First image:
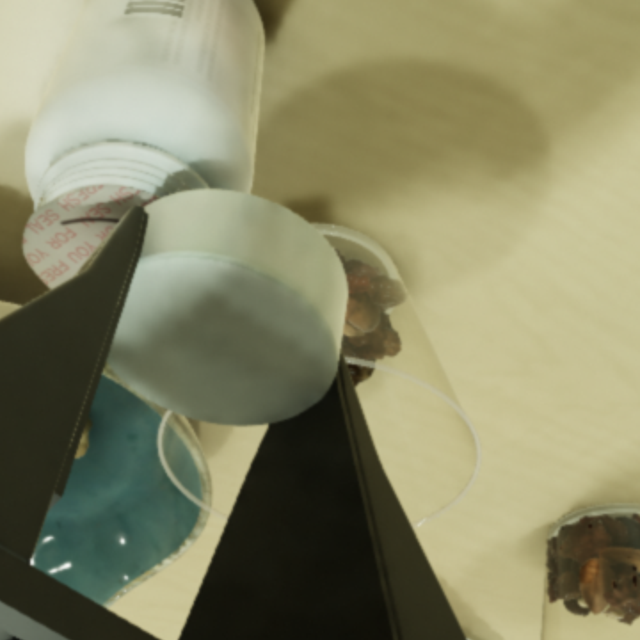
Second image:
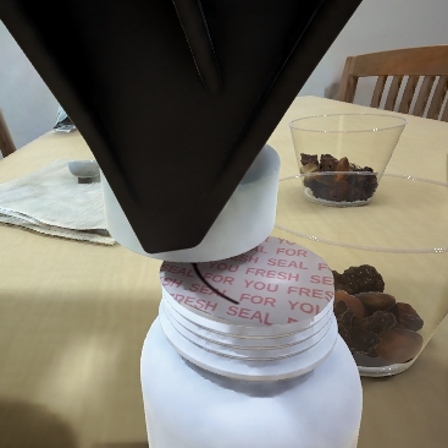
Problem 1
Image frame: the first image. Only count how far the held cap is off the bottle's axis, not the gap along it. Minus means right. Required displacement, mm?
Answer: 22.0 mm
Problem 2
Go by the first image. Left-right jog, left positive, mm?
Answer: 22.0 mm
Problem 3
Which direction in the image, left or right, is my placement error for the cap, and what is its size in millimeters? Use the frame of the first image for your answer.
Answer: Right, 22.0 mm
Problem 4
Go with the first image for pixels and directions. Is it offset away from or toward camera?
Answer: Toward
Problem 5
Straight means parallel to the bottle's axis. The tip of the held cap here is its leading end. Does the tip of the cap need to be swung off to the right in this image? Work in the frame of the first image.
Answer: No.
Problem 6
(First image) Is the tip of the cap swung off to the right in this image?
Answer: Yes.
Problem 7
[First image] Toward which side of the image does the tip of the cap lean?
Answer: Right
